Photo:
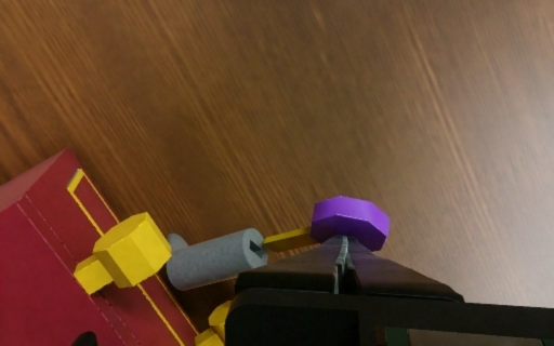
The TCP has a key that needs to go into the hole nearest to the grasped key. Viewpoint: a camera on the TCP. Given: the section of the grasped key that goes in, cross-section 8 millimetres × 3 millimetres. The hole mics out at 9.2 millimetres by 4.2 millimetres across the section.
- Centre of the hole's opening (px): (256, 249)
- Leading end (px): (266, 246)
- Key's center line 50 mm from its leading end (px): (371, 221)
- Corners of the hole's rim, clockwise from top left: (250, 239), (262, 250), (262, 259), (249, 248)
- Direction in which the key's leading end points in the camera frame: [-0.72, 0.26, 0.65]
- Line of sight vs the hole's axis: 59 degrees
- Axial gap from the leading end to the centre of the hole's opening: 1.9 mm
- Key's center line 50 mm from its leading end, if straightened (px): (384, 214)
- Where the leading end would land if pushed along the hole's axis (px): (262, 247)
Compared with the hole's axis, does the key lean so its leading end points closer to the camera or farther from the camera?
Farther
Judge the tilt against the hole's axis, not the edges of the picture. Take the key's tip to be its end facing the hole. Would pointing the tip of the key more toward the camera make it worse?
No
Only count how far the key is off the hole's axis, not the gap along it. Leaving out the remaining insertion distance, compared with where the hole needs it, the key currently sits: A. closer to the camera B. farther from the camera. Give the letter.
B
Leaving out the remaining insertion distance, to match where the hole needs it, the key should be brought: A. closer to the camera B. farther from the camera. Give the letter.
A
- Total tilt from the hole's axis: 14 degrees
